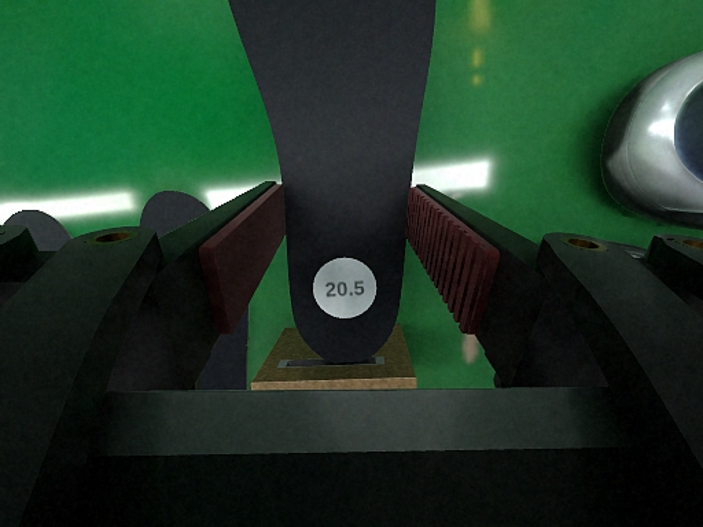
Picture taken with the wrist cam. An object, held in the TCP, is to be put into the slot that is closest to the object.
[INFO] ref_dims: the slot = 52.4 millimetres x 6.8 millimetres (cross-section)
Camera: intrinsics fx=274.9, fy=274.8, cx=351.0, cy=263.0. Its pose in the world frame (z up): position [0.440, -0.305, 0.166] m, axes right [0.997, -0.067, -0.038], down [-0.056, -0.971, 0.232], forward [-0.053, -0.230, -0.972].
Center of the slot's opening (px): [331, 361]
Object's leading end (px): [349, 360]
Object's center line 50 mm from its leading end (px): [341, 267]
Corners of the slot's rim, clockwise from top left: [288, 360], [375, 357], [375, 363], [285, 366]
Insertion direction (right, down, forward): [0.07, 0.97, 0.23]
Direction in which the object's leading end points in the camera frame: [0.07, 0.96, 0.27]
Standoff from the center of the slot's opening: 11.8 mm
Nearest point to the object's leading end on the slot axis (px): [329, 343]
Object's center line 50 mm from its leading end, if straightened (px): [342, 266]
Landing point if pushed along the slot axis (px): [351, 380]

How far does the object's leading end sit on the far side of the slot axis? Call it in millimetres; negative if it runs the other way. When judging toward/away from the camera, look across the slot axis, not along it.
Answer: -18.7

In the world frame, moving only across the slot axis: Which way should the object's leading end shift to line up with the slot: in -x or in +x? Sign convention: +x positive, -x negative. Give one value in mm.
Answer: -12.5

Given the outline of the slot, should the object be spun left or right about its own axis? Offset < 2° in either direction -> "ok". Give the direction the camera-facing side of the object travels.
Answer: Left

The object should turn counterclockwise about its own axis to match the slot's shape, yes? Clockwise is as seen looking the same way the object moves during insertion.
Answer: No

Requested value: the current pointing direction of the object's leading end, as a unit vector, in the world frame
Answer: [0.00, -1.00, -0.04]

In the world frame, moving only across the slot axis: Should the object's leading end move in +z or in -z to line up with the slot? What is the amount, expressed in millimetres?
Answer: -z, 17.2 mm

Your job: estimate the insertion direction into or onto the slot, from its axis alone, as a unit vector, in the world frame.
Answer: [0.00, -1.00, 0.00]

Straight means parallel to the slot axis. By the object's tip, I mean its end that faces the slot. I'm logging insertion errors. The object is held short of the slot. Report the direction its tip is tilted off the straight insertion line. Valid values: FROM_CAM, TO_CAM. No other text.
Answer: FROM_CAM

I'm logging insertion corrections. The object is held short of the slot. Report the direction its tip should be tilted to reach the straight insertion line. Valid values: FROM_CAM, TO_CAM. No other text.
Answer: TO_CAM

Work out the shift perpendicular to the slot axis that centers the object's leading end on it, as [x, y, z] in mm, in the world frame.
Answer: [-12.5, 0.0, -17.2]

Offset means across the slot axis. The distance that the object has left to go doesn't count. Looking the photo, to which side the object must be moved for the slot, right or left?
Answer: Left

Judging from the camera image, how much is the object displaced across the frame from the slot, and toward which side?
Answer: 10.1 mm toward the right
